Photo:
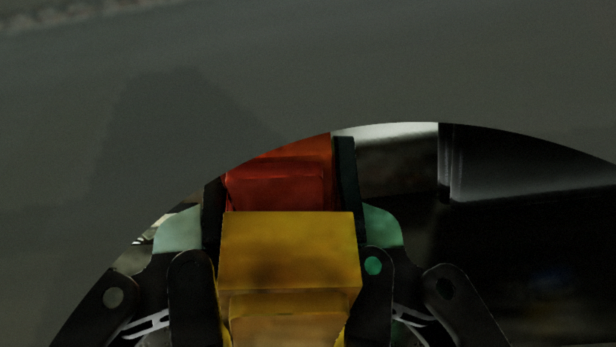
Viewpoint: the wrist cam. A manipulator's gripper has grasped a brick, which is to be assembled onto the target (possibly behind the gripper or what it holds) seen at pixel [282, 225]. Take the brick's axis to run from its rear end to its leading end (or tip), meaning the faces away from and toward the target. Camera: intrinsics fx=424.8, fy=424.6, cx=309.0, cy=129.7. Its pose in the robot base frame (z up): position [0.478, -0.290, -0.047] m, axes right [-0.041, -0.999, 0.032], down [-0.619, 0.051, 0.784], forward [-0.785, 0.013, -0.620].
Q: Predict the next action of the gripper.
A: Twist the brick 8° counterclockwise, as seen from its rear end. Then push it straight on.
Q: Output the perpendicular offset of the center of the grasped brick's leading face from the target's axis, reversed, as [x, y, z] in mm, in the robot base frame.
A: [0.3, 0.0, 0.0]
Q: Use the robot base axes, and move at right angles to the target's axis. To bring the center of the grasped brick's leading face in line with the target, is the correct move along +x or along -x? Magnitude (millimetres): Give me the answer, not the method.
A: +x, 0.3 mm
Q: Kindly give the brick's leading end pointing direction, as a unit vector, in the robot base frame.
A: [-0.03, 0.03, -1.00]
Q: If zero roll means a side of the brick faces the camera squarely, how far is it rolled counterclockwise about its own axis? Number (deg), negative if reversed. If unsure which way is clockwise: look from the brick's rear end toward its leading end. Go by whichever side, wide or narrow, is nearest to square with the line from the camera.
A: -3
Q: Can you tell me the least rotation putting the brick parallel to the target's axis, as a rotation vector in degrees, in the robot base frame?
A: [-2, -2, 0]
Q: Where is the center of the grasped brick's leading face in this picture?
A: (282, 263)
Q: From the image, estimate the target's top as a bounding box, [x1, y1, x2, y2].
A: [221, 174, 326, 262]
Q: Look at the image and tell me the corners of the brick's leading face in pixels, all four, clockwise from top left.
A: (223, 210), (353, 210), (322, 298), (232, 300)
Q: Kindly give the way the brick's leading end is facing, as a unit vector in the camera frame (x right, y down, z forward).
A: [-0.06, -0.76, 0.64]
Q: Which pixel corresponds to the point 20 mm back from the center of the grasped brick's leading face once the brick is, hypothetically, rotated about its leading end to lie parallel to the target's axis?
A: (282, 335)
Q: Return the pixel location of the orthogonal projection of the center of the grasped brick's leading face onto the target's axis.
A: (282, 262)
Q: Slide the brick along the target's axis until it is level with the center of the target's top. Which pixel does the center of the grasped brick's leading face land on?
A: (282, 226)
